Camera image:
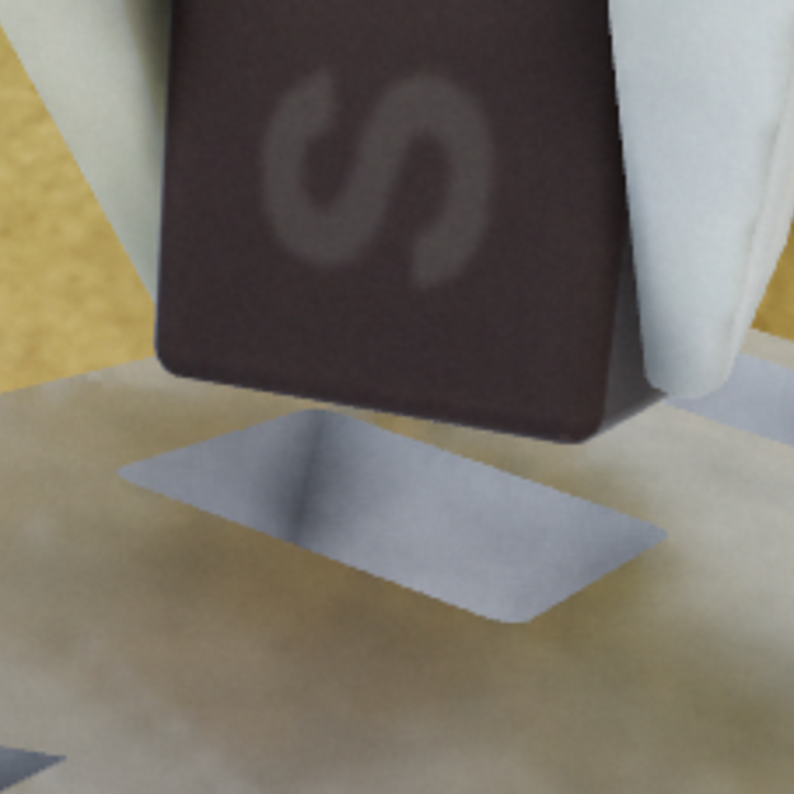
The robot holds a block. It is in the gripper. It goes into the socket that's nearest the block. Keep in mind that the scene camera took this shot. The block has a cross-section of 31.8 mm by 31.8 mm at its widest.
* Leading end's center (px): (447, 379)
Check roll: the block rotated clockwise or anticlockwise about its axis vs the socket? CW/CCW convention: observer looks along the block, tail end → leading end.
Anticlockwise
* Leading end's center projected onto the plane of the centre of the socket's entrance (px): (412, 528)
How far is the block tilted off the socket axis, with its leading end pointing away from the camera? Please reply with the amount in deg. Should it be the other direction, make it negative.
-3
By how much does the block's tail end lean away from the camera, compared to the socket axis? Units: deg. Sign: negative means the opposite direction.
+3
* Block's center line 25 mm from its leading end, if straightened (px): (532, 19)
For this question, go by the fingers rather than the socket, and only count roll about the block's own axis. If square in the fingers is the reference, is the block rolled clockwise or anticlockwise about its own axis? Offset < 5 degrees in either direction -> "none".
none
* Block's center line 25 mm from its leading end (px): (482, 10)
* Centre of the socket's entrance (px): (404, 503)
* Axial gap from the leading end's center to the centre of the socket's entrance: 11.4 mm
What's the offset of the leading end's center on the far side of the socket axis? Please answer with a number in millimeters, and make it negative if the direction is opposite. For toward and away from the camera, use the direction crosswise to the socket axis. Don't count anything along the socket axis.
-5.5
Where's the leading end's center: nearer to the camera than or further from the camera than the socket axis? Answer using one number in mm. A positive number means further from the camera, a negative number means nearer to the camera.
-5.5
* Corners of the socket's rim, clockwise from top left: (103, 472), (317, 405), (676, 532), (515, 628)
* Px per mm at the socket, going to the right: 13.4
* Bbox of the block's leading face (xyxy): [143, 318, 721, 456]
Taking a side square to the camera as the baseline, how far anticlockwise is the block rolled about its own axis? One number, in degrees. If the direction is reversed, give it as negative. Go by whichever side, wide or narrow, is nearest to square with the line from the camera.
-21
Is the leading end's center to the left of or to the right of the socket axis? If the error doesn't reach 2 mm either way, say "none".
none
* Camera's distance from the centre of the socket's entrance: 16.7 cm
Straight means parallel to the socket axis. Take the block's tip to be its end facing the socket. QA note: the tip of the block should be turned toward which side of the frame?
Left
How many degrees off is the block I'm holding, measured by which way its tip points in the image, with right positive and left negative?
8°
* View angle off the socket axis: 73 degrees
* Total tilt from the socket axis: 8 degrees
